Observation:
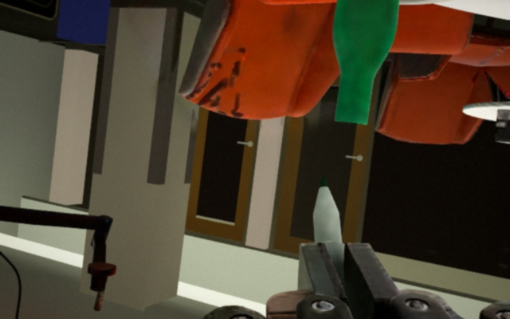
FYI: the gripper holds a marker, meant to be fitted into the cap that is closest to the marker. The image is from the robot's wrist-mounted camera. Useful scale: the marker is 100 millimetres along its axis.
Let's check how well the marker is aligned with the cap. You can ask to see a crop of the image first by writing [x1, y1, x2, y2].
[250, 80, 430, 260]
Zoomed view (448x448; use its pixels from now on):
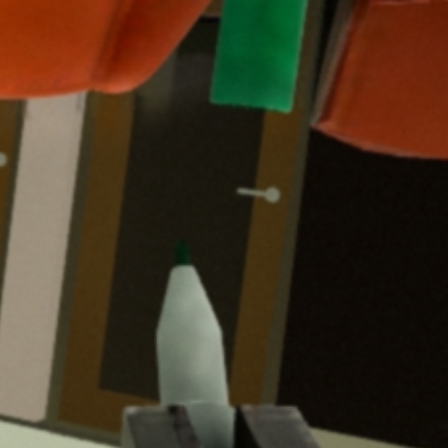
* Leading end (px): x=180, y=235
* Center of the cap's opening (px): x=250, y=107
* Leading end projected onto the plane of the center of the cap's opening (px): x=198, y=100
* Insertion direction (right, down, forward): [0.13, -0.99, -0.05]
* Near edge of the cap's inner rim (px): x=250, y=105
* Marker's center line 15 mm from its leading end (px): x=189, y=340
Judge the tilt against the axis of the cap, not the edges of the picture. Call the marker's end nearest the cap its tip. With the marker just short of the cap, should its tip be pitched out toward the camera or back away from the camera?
Out toward the camera
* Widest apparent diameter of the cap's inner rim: 71 px
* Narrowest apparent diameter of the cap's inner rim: 3 px
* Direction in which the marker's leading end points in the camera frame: [-0.02, -0.89, 0.45]
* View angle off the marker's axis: 65°
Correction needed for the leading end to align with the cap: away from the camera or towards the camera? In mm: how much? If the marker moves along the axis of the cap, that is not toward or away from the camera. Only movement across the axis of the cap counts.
Can't tell exactly from this view: somewhere between 6.0 mm towards and 21.0 mm away. I'd look again from closer, or from another side.
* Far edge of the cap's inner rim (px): x=249, y=108
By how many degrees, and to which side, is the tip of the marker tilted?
12° to the left
